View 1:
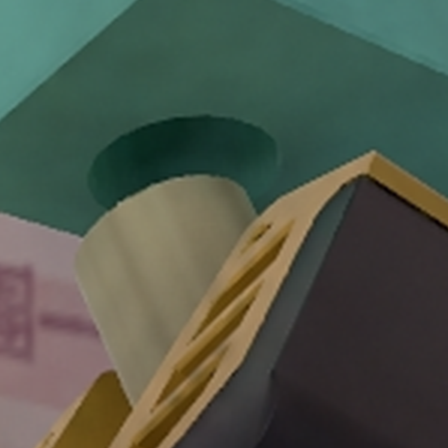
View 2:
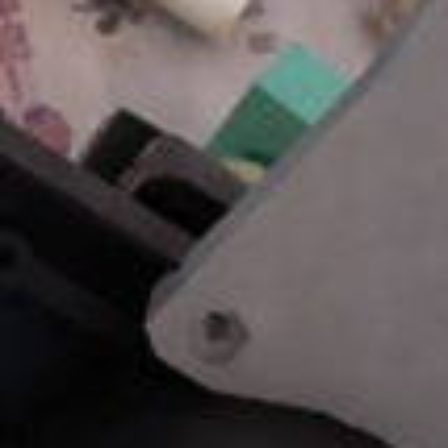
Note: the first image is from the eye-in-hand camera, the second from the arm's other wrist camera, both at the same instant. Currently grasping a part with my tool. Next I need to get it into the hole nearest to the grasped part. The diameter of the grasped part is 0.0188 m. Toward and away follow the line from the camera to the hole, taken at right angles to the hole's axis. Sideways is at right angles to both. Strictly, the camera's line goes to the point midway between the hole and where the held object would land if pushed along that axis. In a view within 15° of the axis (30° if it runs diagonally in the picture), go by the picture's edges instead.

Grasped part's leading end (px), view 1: x=160, y=233
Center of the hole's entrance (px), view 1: x=185, y=172
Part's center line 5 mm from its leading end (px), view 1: x=179, y=273
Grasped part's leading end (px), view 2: x=242, y=189
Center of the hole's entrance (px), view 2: x=256, y=189
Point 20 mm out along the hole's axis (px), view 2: x=226, y=232
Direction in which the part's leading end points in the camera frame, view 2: [0.32, -0.63, 0.71]
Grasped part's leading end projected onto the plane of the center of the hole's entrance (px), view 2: x=252, y=177
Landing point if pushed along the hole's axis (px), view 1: x=154, y=179
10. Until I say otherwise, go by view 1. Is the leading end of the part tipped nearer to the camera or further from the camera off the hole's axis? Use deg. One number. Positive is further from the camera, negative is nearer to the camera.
1.0
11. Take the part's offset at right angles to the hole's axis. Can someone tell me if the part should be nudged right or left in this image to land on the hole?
It should be nudged right.
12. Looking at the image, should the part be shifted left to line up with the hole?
No
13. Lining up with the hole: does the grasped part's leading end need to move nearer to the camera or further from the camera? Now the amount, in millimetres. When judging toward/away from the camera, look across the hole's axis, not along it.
Nearer, 0.6 mm
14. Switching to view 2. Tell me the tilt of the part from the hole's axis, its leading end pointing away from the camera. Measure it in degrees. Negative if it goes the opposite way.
-11.8
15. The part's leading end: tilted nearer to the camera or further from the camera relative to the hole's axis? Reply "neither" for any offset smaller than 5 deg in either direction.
Nearer
